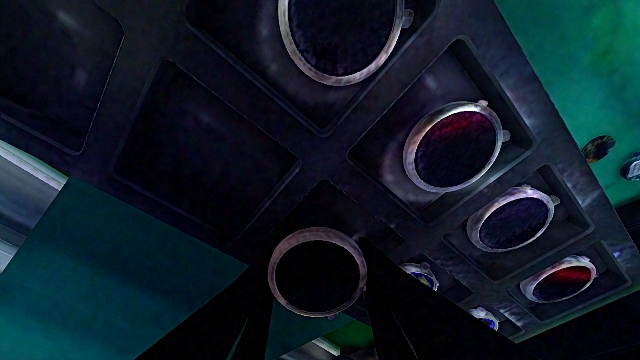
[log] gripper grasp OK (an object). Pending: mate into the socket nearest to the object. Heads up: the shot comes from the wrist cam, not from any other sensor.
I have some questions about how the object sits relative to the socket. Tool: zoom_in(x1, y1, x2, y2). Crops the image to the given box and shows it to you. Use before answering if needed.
zoom_in(150, 20, 490, 360)
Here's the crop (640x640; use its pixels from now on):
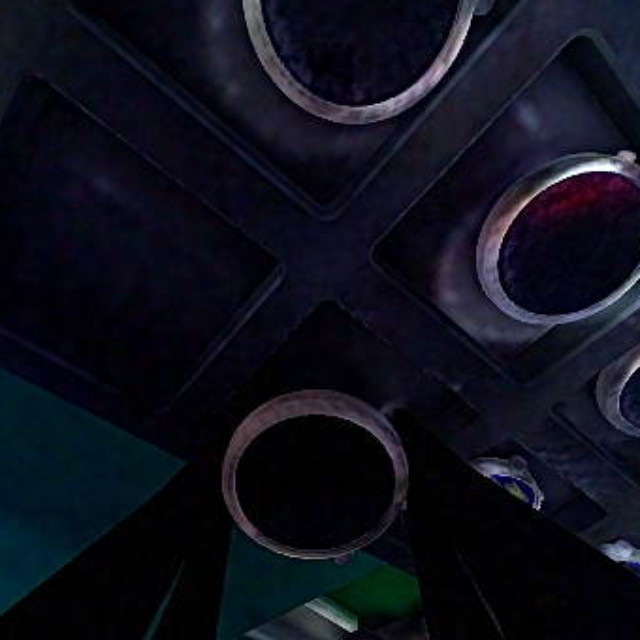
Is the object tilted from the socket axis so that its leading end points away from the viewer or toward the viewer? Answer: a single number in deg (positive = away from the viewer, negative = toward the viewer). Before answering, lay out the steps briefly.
If it were straight, the object would be seen about 50° from end-on
It's seen about 38° from end-on
Its tail end leans 50 - 38 = 12° toward the viewer, so its leading end points away from the viewer
Answer: 12
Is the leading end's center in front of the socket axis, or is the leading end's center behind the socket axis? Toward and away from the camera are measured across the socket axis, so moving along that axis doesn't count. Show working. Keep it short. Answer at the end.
Leading end at [315, 464], socket at [340, 426]
Gap along the axis ≈ 17.4 mm
Pushed straight in, it lands at [314, 416]
Its miss has a component of 12.0 px toward the viewer
Scale that way ≈ 2.48 px/mm
Offset = 12.0 / 2.48 = 4.8 mm
Answer: In front
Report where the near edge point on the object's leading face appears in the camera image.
[309, 386]
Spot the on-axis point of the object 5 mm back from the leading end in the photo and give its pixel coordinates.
[315, 478]
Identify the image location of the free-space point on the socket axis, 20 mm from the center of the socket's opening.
[346, 484]
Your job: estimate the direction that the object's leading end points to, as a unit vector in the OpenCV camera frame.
[-0.02, -0.25, 0.97]
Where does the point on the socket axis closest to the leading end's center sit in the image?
[345, 475]
